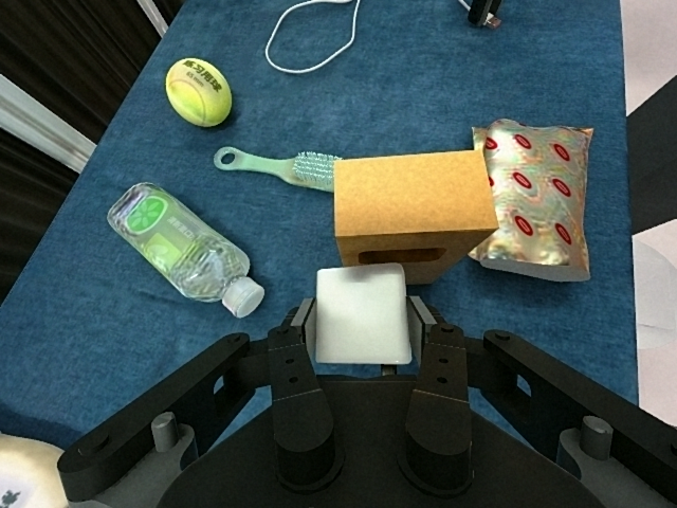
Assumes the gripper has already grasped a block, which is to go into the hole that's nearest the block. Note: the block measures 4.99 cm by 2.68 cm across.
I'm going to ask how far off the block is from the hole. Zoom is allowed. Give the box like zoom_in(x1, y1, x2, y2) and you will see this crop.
zoom_in(230, 190, 480, 440)
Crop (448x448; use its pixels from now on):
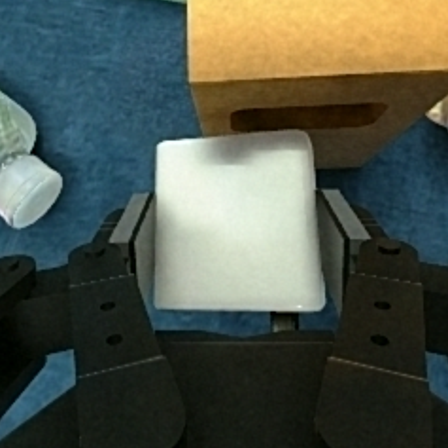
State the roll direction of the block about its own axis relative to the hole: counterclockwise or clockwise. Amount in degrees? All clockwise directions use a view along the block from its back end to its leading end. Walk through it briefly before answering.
Across its leading end, its midline runs from (165, 150) to (310, 137)
Matched to the hole, that would run from (161, 146) to (309, 142)
So it's rolled about 13° counterclockwise
So: Counterclockwise, 13 deg
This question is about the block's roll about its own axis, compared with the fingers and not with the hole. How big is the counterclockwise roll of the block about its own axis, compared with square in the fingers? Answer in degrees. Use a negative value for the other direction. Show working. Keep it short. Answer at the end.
Across its leading end, its midline runs from (165, 150) to (310, 137)
Square in the fingers, that would run from (161, 146) to (309, 142)
So it's rolled about 14° counterclockwise
So: 14
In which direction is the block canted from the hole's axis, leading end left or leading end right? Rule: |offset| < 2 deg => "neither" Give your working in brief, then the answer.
Leading end at (234, 144)
50 mm back along its center line: (240, 304)
If it were straight, that would be at (241, 304)
The difference has a component of 1.7 px left
At about 3.28 px/mm, that's 1.7 / 3.28 = 0.5 mm
Its back end leans asin(0.5 / 50) = 1° that way, so its leading end points right
So: neither
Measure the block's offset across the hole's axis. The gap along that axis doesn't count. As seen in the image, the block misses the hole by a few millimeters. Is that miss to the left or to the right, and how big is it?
To the left, 24.0 mm
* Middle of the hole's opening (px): (304, 118)
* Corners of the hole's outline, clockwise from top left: (229, 109), (394, 101), (370, 126), (230, 132)
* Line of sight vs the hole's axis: 74 deg
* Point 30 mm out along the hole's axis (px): (313, 208)
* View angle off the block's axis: 76 deg
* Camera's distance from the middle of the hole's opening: 16.5 cm
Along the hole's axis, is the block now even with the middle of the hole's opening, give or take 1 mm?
No
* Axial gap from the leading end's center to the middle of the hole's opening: 8.0 mm
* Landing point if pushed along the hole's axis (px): (233, 121)
